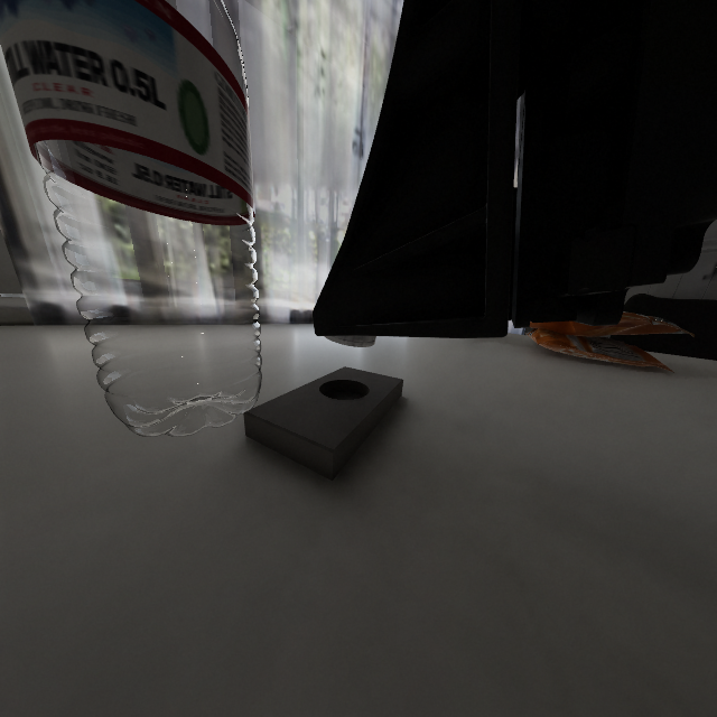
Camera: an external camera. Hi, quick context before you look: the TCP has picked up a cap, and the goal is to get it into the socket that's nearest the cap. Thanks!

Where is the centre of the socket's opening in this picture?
[344, 388]
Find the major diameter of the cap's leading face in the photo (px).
53 px
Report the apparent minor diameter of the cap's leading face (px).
15 px
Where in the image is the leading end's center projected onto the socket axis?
[346, 335]
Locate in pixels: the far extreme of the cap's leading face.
[349, 330]
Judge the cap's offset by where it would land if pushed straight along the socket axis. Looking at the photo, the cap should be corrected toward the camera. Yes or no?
No
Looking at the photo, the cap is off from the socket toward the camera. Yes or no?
Yes
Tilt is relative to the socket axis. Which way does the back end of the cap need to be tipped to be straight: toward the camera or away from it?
The back end needs to be tipped away from the camera.
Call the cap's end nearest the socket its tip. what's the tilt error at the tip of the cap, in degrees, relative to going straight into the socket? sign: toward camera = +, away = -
-7°
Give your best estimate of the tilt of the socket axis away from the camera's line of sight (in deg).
67°
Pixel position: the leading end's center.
[349, 337]
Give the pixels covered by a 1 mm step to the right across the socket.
1.7
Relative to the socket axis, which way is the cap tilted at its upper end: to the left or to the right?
right
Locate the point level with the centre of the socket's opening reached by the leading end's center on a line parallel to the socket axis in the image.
[346, 391]
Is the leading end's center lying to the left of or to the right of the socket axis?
right
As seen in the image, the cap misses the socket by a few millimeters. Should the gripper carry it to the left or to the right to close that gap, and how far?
To the left, 1 mm
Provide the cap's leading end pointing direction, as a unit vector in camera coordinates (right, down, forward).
[-0.20, 0.91, 0.37]
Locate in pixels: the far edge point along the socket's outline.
[345, 379]
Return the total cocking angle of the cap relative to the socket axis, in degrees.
11°
